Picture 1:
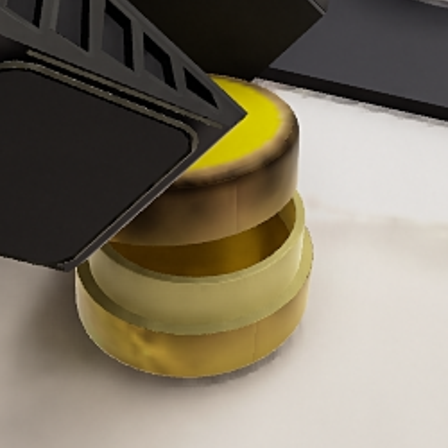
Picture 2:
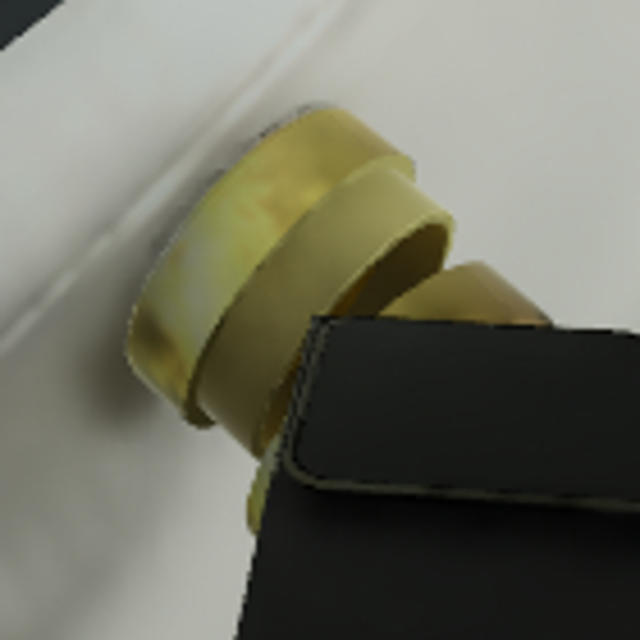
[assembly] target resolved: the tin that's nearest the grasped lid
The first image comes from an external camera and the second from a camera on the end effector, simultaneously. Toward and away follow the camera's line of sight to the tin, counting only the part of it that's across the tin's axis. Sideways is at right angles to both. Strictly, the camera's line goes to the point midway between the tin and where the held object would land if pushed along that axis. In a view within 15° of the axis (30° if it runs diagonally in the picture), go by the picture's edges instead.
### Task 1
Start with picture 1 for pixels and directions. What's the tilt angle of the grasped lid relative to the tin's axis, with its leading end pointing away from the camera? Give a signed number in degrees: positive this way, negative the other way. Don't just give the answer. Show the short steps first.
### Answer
If it were straight, the grasped lid would be seen about 53° from end-on
It's seen about 60° from end-on
Its back end leans 60 - 53 = 7° away from the camera, so its leading end points toward the camera
=> -7
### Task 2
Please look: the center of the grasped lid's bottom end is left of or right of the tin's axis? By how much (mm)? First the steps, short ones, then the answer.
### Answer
Leading end at (176, 176), tin at (199, 209)
Gap along the axis ≈ 5.0 mm
Pushed straight on, it lands at (175, 208)
Its miss has a component of 24.3 px left
Scale that way ≈ 8.12 px/mm
Offset = 24.3 / 8.12 = 3.0 mm
=> 3.0 mm left
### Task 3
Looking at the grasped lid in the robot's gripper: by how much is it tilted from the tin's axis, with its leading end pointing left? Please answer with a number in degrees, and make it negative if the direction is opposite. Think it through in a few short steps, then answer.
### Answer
Leading end at (176, 176)
10 mm back along its center line: (174, 103)
If it were straight, that would be at (178, 109)
The difference has a component of 4.6 px left
At about 8.62 px/mm, that's 4.6 / 8.62 = 0.5 mm
Its back end leans asin(0.5 / 10) = 3° that way, so its leading end points right
=> -3
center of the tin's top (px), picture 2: (359, 336)
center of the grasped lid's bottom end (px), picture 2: (380, 402)
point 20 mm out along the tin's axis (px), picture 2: (540, 492)
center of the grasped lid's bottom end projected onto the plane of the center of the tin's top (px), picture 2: (337, 364)
